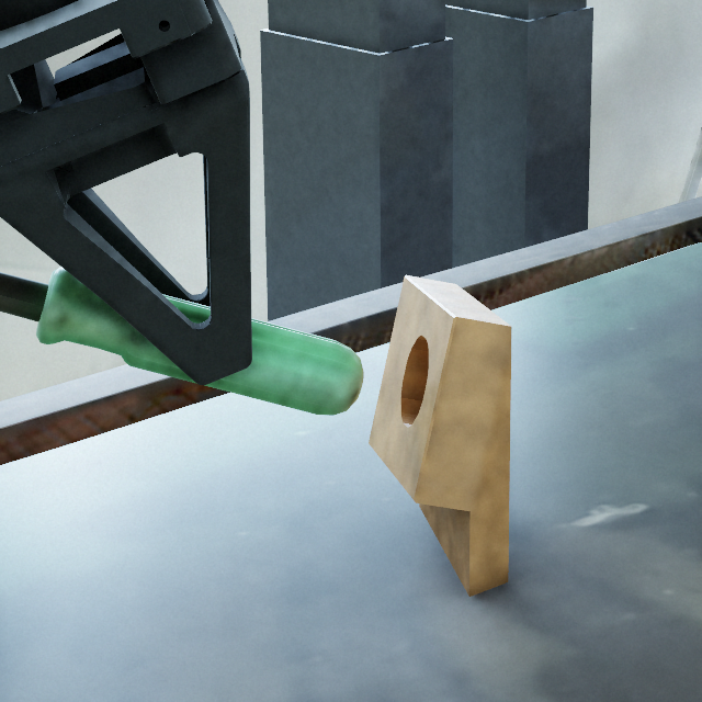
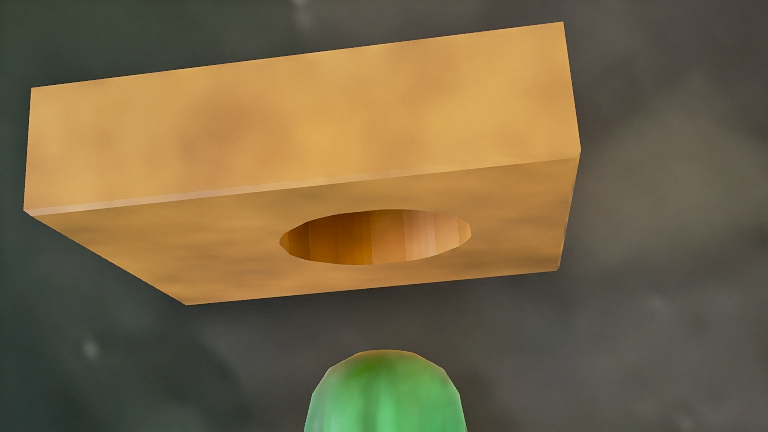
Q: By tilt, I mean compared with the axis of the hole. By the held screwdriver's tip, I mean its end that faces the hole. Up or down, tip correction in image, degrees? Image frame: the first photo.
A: Up 5.1°
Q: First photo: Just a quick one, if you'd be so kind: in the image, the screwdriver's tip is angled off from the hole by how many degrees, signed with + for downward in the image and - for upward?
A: +5.1°
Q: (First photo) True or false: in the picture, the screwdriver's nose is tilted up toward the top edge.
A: False
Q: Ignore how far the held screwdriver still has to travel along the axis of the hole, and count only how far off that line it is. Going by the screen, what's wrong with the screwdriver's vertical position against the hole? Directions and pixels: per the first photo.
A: It's low
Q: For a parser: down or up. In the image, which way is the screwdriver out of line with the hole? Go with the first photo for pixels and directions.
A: down
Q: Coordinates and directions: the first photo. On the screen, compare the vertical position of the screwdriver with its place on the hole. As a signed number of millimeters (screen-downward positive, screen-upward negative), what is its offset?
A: +3.6 mm
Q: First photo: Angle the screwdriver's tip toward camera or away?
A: away
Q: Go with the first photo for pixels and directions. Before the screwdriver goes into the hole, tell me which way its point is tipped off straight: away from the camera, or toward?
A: Toward
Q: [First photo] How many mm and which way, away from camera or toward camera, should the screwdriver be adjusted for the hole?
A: 0.8 mm toward the camera.
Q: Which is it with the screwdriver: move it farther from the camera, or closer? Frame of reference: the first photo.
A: Move it closer to the camera, 0.8 mm.
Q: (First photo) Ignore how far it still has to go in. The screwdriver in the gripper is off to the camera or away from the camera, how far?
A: Away from the camera, 0.8 mm.
